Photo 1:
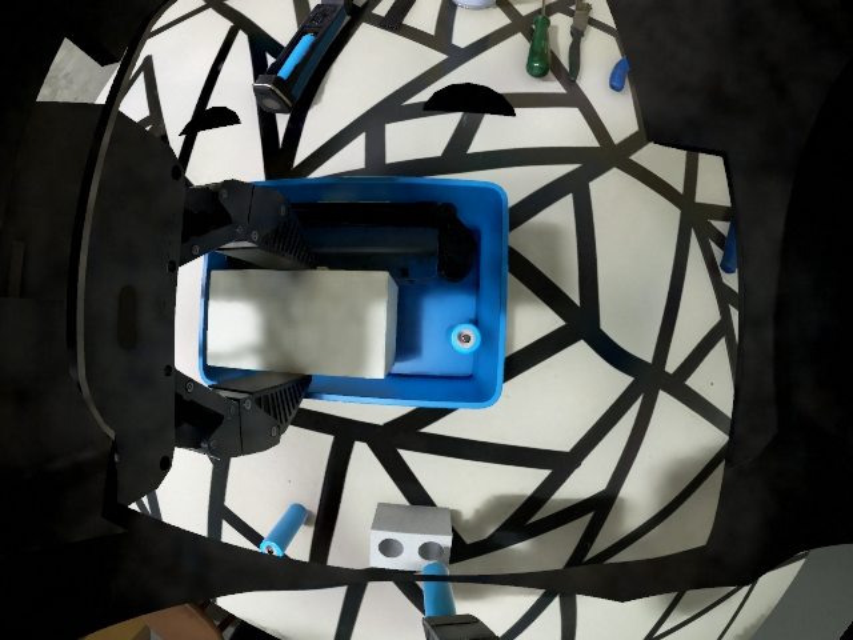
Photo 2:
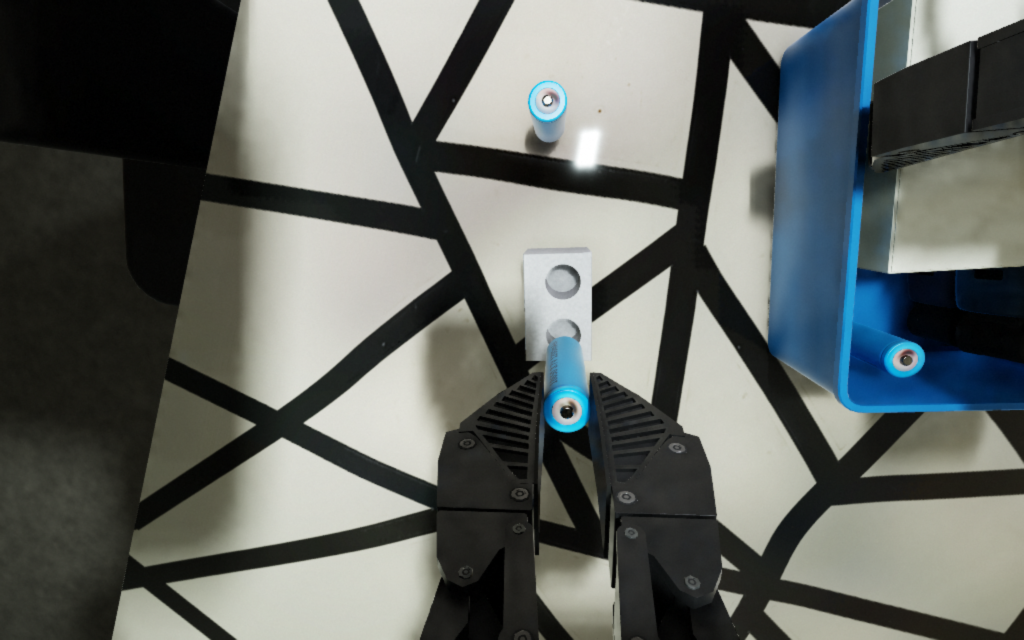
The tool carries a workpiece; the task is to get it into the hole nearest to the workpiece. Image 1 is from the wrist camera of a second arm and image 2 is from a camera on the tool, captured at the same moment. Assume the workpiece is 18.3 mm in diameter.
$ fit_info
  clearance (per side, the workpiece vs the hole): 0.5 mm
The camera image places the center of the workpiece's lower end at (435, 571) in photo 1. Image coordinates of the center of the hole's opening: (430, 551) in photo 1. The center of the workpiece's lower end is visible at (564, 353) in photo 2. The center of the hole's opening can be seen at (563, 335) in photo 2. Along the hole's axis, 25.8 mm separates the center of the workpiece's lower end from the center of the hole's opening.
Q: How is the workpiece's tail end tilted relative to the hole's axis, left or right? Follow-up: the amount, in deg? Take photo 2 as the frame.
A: 0°
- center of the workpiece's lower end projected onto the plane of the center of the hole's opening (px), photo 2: (563, 340)
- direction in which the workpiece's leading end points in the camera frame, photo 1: [-0.06, 0.01, 1.00]
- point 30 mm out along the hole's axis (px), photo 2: (564, 349)
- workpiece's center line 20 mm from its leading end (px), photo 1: (437, 589)
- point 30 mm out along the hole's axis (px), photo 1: (431, 575)
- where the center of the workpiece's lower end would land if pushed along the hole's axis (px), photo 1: (434, 551)

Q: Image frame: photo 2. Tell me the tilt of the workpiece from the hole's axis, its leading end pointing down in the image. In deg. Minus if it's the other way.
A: -3

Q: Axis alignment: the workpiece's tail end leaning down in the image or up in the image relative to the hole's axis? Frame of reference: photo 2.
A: down

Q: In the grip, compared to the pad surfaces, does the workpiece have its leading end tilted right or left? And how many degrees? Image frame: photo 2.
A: 0°

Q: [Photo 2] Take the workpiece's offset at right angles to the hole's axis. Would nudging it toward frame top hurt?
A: No
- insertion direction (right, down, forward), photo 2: [0.09, -0.21, 0.97]

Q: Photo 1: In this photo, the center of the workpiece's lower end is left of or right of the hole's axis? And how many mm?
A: 2.8 mm right

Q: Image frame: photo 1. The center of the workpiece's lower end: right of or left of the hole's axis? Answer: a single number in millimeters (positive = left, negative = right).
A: -2.8
